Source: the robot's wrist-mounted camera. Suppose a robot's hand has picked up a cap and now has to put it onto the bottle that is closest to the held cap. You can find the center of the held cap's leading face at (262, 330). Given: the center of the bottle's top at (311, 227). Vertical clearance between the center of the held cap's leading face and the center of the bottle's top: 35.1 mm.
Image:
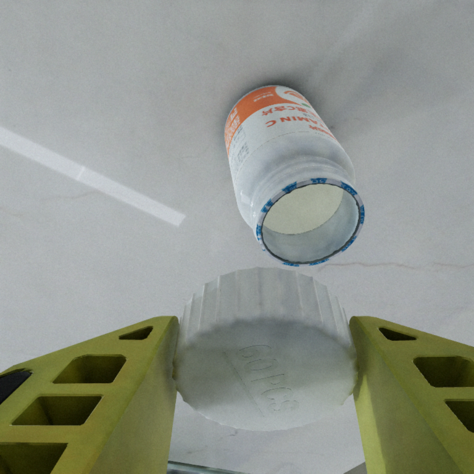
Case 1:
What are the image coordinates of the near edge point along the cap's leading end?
(238, 268)

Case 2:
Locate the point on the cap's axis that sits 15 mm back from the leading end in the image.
(264, 381)

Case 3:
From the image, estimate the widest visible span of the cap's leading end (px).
166 px

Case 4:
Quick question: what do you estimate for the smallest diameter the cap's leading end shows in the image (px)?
115 px

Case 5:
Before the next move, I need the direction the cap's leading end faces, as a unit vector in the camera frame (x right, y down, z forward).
[0.02, -0.56, 0.83]

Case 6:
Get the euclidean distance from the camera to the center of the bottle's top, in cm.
12.7 cm

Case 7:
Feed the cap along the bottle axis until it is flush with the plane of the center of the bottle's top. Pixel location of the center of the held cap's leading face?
(245, 242)

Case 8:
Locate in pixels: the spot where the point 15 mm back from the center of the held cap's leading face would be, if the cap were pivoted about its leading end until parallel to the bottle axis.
(273, 384)

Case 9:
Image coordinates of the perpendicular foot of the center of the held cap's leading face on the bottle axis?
(347, 311)

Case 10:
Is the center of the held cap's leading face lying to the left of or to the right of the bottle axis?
left

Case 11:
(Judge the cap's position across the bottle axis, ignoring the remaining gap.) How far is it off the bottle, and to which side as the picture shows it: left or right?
22 mm to the left

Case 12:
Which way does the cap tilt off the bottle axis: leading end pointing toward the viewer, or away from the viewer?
away

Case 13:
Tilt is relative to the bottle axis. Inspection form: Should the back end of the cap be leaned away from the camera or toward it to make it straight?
The back end should be leaned 7° away from the camera.

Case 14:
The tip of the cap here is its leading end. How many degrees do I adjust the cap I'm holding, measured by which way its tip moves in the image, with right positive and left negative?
-6°

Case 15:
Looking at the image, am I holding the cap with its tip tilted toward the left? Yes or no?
No

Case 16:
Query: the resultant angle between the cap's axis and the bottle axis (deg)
9°
